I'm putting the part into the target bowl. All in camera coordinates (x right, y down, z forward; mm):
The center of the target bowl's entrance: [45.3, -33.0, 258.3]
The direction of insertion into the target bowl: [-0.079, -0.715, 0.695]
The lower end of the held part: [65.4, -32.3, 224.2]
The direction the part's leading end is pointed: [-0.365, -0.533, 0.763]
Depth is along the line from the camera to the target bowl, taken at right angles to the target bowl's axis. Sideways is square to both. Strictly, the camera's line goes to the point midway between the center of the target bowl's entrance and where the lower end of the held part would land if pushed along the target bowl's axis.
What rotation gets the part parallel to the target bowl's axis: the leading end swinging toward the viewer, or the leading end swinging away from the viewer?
toward
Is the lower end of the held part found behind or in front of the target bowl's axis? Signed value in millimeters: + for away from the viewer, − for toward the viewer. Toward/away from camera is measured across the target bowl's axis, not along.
-14
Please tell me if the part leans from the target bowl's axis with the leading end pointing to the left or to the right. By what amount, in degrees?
19.8° left
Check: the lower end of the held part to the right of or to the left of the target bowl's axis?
right
